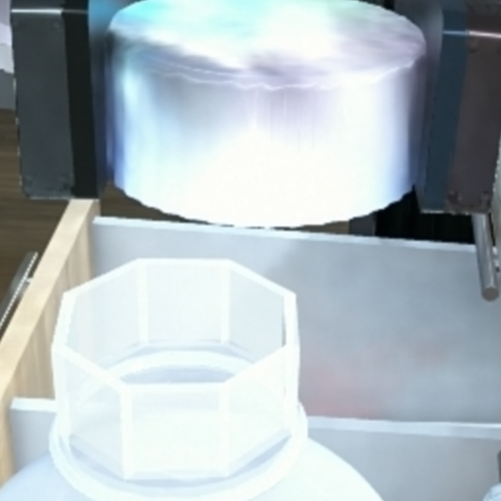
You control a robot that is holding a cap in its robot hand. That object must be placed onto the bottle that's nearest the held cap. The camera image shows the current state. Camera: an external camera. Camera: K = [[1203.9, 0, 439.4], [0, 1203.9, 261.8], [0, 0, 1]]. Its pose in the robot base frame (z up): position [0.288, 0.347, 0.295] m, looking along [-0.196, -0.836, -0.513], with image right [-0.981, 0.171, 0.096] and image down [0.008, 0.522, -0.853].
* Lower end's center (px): (265,162)
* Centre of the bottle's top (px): (179,320)
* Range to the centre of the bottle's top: 13.9 cm
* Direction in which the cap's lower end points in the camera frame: [-0.08, 0.89, 0.45]
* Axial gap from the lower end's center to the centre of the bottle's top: 18.6 mm
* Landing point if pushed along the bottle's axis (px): (262,305)
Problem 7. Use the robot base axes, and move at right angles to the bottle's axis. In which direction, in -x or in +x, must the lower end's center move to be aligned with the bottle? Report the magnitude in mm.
+x, 9.4 mm
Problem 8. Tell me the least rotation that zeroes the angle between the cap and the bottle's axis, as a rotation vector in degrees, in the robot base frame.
[-4, 0, 0]
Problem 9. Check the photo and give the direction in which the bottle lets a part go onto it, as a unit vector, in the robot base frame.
[0.00, 0.00, -1.00]
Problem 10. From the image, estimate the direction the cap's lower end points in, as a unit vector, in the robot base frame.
[0.00, 0.07, -1.00]
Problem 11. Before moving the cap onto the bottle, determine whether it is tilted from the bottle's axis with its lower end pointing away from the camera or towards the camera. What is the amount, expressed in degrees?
Towards, 4°
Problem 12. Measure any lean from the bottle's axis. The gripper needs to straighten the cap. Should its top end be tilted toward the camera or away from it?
toward
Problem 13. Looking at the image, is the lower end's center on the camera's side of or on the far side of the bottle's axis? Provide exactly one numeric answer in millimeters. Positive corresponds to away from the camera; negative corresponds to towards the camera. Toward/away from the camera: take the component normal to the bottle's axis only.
3.0
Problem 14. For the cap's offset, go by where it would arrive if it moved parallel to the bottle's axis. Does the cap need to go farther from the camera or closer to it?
Closer to the camera, by 3.0 mm.
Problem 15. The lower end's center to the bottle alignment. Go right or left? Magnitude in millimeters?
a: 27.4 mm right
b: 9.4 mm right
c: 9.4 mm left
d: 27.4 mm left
c
